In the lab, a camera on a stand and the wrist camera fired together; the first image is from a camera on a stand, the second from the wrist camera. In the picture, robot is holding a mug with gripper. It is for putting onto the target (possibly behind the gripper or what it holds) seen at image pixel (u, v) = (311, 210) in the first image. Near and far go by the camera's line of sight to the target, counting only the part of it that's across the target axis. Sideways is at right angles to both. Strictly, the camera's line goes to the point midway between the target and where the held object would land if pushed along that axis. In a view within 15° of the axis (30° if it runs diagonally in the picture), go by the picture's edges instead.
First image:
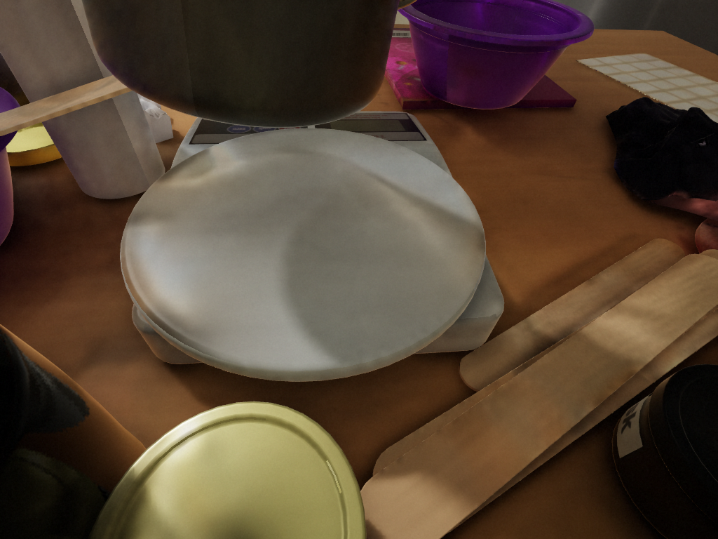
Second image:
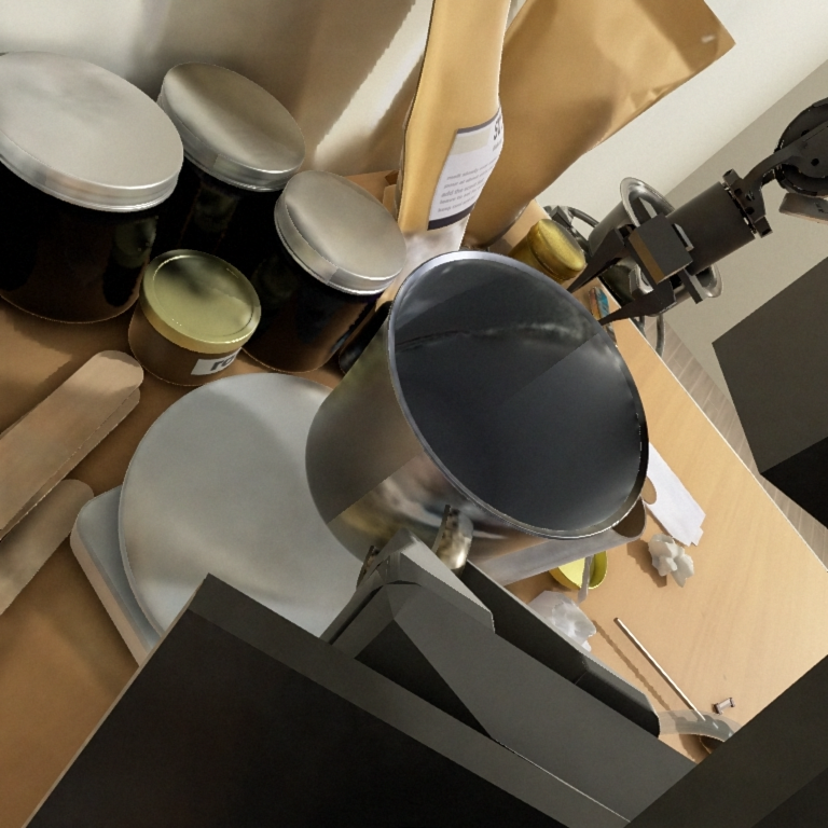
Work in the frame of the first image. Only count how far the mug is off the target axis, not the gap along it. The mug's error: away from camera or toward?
Away from the camera.

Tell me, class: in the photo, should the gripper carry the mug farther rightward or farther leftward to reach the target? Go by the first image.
It should carry it farther rightward.

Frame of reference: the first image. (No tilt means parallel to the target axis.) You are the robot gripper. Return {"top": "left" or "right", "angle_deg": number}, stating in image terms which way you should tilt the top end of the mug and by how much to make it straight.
{"top": "left", "angle_deg": 7}

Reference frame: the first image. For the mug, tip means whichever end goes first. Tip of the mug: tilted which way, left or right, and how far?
7° to the left
